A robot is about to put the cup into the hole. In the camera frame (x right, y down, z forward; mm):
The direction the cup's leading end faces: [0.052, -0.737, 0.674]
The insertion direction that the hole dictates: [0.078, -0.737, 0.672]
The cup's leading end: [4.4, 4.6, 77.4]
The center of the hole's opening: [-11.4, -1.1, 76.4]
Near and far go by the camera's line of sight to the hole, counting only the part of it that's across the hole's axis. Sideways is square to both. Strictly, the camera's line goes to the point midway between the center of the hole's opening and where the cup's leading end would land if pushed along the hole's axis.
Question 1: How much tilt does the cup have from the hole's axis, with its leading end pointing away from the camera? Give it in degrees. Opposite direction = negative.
0
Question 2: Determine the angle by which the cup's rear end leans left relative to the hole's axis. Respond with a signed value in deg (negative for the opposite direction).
-1
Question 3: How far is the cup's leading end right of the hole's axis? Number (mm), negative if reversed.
+16.5
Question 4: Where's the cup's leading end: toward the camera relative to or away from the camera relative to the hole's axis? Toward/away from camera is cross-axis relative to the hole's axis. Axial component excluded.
Away
